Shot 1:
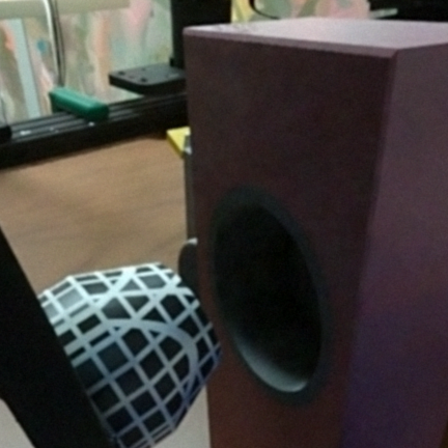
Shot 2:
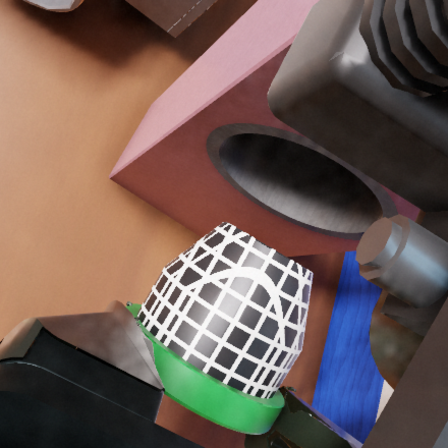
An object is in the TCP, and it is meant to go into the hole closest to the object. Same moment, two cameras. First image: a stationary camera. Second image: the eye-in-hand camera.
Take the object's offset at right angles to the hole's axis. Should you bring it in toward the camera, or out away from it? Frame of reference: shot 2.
Out away from it
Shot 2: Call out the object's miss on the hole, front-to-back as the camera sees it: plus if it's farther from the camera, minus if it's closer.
-2.5 mm
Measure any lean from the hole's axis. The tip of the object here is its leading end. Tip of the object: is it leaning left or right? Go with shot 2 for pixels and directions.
Right.
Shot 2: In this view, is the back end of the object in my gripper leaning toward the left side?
Yes
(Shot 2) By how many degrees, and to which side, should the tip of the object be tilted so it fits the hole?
4° to the left
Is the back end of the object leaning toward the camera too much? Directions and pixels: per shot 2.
No
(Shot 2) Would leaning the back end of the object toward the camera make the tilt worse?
No
